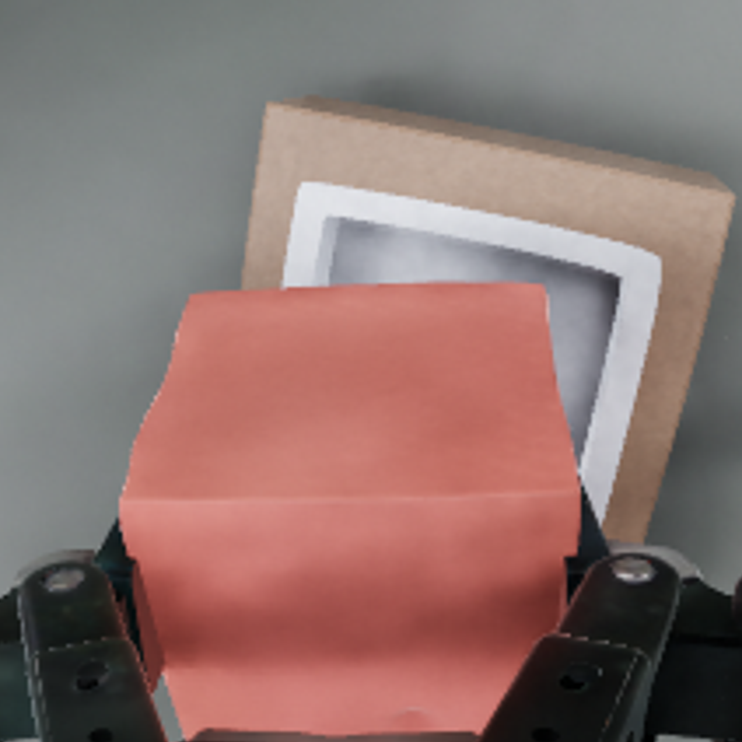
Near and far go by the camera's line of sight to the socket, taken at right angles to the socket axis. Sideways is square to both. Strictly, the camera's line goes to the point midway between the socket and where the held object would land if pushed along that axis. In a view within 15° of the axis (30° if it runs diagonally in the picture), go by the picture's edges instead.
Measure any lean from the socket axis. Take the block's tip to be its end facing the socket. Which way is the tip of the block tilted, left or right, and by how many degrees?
Left, 15 degrees
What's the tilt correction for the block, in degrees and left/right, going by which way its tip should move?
15° right
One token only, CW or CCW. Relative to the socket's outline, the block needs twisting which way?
CW
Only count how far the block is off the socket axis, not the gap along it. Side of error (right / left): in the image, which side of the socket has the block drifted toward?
Left
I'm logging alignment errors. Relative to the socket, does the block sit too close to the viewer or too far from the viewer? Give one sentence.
It sits too far from the viewer.
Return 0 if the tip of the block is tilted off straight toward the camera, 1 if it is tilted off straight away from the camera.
0
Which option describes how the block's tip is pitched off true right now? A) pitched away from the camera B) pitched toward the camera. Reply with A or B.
B
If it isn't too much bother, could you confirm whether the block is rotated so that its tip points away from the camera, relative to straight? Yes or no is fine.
No
